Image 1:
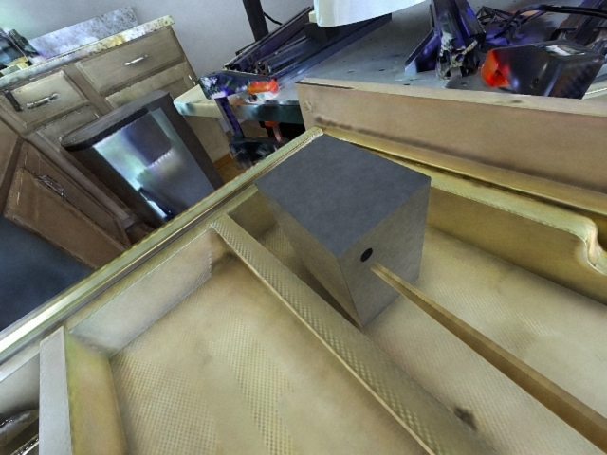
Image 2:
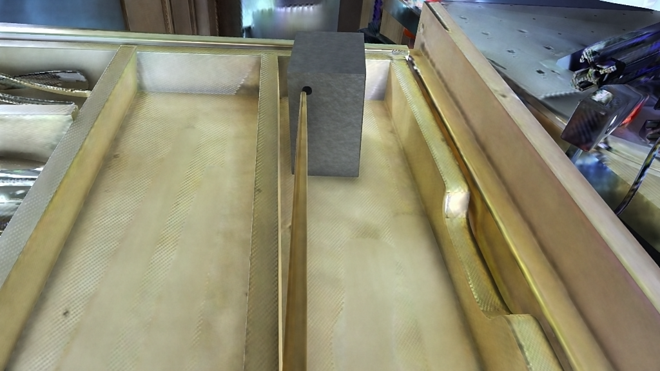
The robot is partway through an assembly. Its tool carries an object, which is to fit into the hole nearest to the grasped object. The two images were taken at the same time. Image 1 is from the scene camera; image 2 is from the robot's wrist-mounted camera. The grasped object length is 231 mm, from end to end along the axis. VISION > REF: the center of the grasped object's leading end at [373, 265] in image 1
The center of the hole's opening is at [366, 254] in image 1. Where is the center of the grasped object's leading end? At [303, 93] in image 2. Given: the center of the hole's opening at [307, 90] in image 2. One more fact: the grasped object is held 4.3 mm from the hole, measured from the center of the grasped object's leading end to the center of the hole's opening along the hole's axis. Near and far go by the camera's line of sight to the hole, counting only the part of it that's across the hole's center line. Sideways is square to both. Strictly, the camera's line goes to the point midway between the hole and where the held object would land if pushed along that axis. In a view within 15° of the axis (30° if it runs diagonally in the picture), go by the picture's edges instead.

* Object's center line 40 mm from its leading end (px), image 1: [525, 376]
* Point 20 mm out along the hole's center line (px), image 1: [420, 297]
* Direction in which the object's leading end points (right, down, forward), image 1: [-0.61, -0.48, 0.62]
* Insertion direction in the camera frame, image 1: [-0.56, -0.51, 0.65]
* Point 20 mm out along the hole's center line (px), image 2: [304, 109]
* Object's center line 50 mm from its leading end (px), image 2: [301, 151]
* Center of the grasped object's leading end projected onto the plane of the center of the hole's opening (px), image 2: [304, 89]
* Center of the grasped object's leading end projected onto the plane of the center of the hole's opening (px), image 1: [363, 257]
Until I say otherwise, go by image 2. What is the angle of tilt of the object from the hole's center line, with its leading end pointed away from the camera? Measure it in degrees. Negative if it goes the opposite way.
-0.5
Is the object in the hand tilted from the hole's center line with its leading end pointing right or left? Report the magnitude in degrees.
Left, 3.8°
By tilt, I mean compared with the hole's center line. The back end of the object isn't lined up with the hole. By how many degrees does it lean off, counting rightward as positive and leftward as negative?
+3.8°
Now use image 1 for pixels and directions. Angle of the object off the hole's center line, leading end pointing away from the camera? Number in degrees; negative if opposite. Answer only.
-2.3
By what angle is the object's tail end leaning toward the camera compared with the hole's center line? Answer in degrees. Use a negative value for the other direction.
-2.3
